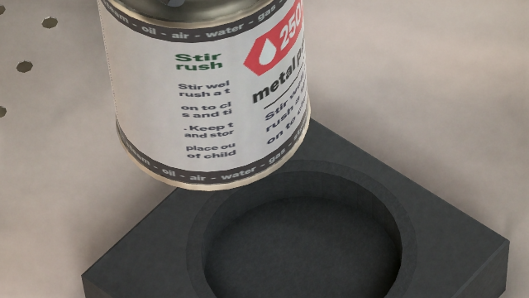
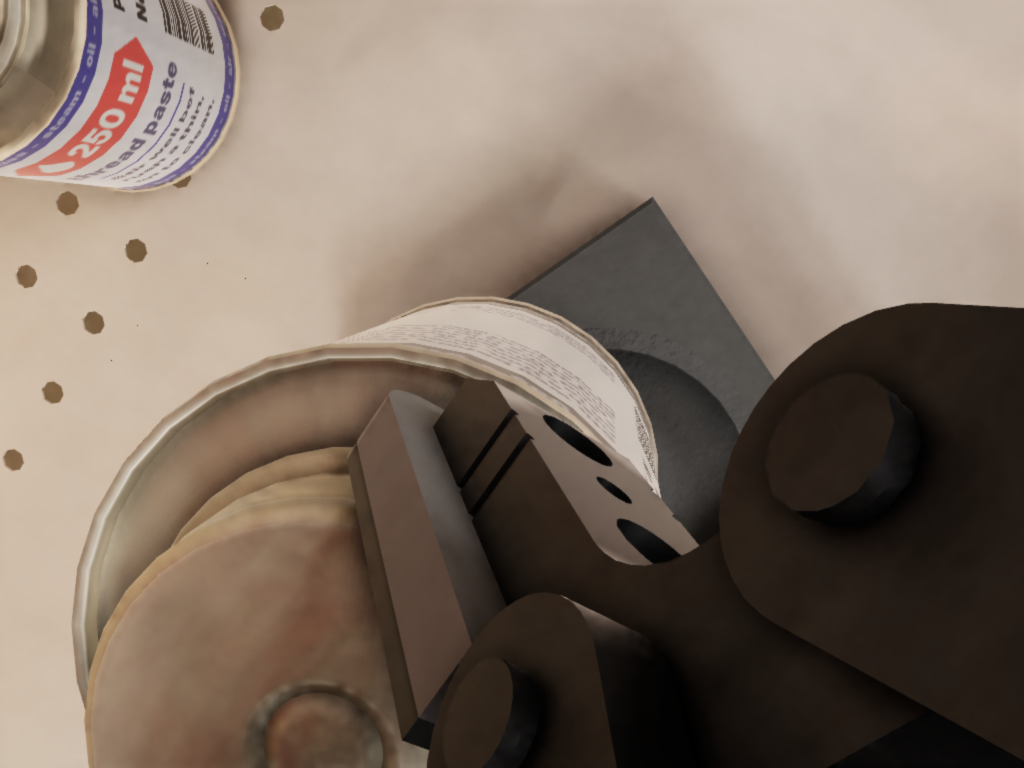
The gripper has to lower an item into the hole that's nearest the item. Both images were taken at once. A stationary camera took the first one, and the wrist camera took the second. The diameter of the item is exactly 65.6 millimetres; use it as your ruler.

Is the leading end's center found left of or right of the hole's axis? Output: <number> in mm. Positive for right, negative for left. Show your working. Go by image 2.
Leading end at (481, 471), hole at (605, 489)
Gap along the axis ≈ 59.9 mm
Pushed straight in, it lands at (512, 412)
Its miss has a component of 94.1 px left
Scale that way ≈ 3.97 px/mm
Offset = 94.1 / 3.97 = 23.7 mm
So: -23.7

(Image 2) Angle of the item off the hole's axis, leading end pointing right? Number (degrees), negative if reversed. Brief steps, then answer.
Leading end at (481, 471)
50 mm back along its center line: (429, 562)
If it were straight, that would be at (431, 563)
The difference has a component of 2.5 px left
At about 7.34 px/mm, that's 2.5 / 7.34 = 0.3 mm
Its back end leans asin(0.3 / 50) = 0° that way
So: 0

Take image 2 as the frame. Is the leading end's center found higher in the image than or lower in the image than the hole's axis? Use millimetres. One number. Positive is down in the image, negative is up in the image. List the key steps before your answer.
Leading end at (481, 471), hole at (605, 489)
Gap along the axis ≈ 59.9 mm
Pushed straight in, it lands at (512, 412)
Its miss has a component of 75.5 px up in the image
Scale that way ≈ 3.87 px/mm
Offset = 75.5 / 3.87 = 19.5 mm
So: -19.5

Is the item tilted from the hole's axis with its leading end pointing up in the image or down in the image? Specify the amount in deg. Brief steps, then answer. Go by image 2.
Leading end at (481, 471)
50 mm back along its center line: (429, 562)
If it were straight, that would be at (431, 563)
The difference has a component of 1.1 px up in the image
At about 7.12 px/mm, that's 1.1 / 7.12 = 0.2 mm
Its back end leans asin(0.2 / 50) = 0° that way
So: 0°
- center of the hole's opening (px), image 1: (301, 249)
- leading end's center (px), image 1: (213, 114)
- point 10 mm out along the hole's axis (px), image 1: (300, 232)
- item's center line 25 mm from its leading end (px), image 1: (207, 64)
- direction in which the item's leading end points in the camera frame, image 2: [0.11, -0.15, 0.98]
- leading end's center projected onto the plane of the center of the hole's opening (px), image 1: (223, 222)

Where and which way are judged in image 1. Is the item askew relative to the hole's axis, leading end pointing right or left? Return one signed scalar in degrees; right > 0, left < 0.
0
